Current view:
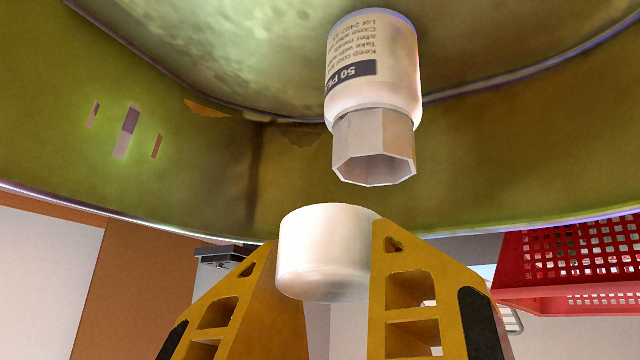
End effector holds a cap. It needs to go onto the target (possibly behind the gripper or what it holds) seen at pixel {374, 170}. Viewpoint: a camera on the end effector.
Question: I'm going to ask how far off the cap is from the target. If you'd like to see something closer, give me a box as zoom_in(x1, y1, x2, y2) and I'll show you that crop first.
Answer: zoom_in(220, 90, 460, 330)
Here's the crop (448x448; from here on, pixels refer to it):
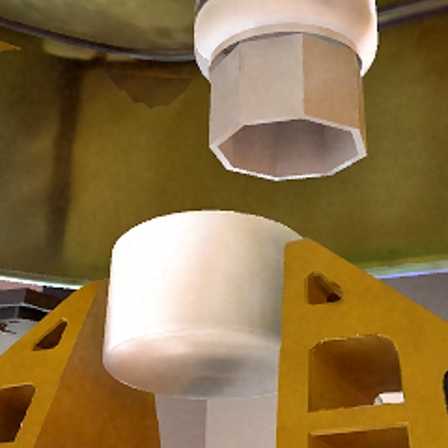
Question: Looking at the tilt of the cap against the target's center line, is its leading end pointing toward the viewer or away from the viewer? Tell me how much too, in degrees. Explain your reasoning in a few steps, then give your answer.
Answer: Leading end at x=211, y=258
10 mm back along its center line: x=211, y=313
If it were straight, that would be at x=210, y=316
The difference has a component of 2.2 px toward the viewer
At about 1.23 px/mm, that's 2.2 / 1.23 = 1.8 mm
Its back end leans asin(1.8 / 10) = 10° that way, so its leading end points away from the viewer
=> 10° away
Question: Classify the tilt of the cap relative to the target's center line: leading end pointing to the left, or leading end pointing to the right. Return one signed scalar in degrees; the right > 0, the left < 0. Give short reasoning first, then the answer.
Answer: Leading end at x=211, y=258
10 mm back along its center line: x=211, y=313
If it were straight, that would be at x=210, y=316
The difference has a component of 2.0 px to the right
At about 5.96 px/mm, that's 2.0 / 5.96 = 0.3 mm
Its back end leans asin(0.3 / 10) = 2° that way, so its leading end points to the left
=> -2
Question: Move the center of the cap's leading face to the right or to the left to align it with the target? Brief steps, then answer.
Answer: Leading end at x=211, y=258, target at x=288, y=150
Gap along the axis ≈ 21.2 mm
Pushed straight on, it lands at x=215, y=148
Its miss has a component of 73.2 px to the left
Scale that way ≈ 5.4 px/mm
Offset = 73.2 / 5.4 = 13.6 mm
=> Right
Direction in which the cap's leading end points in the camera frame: [0.02, -0.83, 0.55]
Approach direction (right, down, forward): [0.04, -0.92, 0.39]
